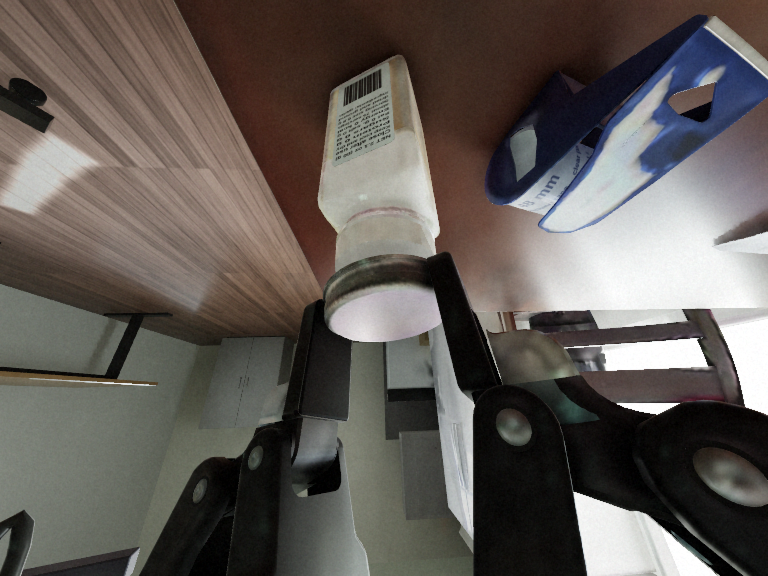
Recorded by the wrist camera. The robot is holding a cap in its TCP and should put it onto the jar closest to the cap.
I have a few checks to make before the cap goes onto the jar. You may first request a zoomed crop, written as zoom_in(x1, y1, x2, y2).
zoom_in(290, 170, 480, 360)
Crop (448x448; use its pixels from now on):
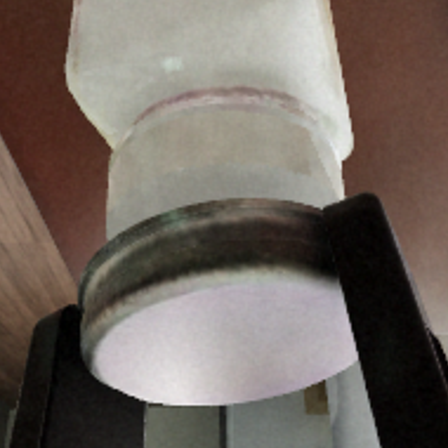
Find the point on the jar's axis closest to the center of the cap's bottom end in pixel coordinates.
[228, 292]
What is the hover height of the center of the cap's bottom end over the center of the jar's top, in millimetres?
9.9 mm
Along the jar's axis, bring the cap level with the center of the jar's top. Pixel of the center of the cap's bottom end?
[224, 235]
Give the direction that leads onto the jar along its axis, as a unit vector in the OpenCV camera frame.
[-0.03, -0.90, 0.43]
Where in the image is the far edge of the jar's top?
[228, 286]
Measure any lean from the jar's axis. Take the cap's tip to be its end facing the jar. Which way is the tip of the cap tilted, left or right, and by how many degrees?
Left, 4.4 degrees
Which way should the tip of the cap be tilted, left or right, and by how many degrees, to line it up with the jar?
Right, 4.4 degrees
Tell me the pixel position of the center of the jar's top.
[226, 236]
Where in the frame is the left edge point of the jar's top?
[107, 241]
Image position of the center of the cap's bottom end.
[226, 291]
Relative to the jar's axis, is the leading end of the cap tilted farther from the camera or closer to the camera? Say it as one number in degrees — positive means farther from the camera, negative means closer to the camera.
6.6
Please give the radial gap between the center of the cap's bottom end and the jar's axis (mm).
0.4 mm
